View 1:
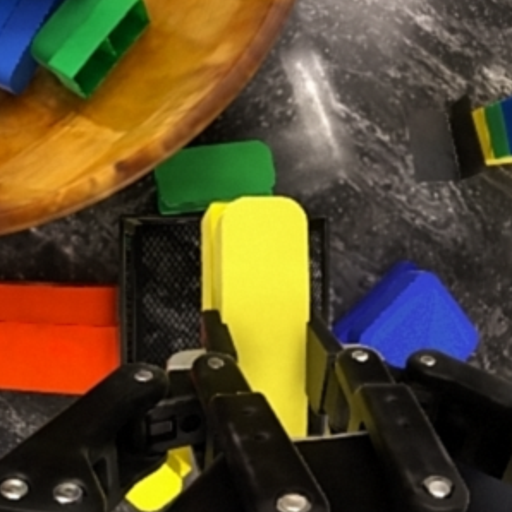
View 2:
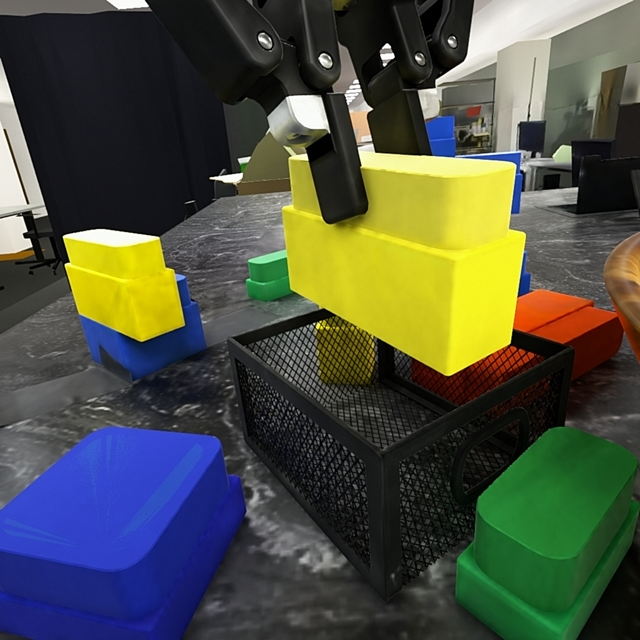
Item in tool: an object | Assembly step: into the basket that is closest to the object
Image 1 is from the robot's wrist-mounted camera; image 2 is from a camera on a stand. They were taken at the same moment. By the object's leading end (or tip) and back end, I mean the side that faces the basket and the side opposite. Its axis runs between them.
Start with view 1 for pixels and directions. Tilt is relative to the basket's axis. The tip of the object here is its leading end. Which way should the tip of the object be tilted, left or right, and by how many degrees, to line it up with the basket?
Right, 2 degrees

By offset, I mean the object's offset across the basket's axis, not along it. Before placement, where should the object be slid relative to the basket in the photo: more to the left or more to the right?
It should be slid more to the left.

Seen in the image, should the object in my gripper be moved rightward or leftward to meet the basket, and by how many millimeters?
Leftward, 3.7 mm

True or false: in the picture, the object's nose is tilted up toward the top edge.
False

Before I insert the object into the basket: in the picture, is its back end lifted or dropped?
Lifted

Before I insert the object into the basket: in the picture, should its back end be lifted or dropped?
Dropped

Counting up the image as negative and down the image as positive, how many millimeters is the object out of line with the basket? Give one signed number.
-4.6 mm
